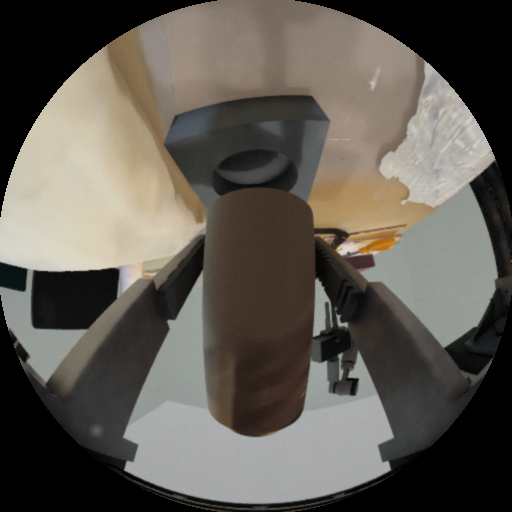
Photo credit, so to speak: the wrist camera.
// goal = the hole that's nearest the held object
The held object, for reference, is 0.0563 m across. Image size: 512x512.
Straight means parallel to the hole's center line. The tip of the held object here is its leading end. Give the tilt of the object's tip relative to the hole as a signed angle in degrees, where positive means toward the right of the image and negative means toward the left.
+7°

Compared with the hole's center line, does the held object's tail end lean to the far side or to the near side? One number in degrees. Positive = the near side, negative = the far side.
+1

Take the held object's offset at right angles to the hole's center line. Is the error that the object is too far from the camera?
No
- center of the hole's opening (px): [255, 181]
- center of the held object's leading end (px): [260, 217]
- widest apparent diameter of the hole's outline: 87 px
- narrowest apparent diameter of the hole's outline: 54 px
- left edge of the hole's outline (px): [212, 187]
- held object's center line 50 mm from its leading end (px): [258, 314]
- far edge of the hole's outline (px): [257, 203]
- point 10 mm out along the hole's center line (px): [256, 193]
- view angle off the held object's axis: 62 degrees
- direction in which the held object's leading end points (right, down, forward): [0.02, -0.96, 0.27]
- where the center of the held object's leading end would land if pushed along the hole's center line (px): [254, 173]
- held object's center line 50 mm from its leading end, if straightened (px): [270, 313]
